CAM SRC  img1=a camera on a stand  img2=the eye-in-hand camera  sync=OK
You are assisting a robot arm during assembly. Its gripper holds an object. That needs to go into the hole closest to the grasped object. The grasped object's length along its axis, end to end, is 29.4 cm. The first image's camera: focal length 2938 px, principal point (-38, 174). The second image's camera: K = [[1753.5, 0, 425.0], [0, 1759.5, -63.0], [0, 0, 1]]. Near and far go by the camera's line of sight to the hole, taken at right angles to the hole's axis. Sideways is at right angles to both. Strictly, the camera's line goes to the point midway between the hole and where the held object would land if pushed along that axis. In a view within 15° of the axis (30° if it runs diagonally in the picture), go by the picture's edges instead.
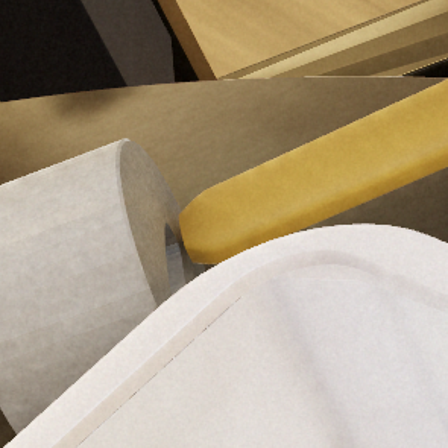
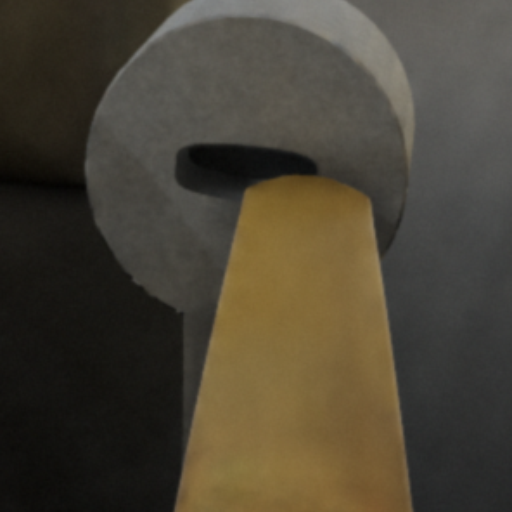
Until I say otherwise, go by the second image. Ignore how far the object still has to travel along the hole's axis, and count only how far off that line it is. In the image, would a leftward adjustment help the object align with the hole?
Yes
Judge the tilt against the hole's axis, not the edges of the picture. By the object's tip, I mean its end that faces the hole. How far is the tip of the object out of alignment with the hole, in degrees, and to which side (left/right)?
4 degrees, left
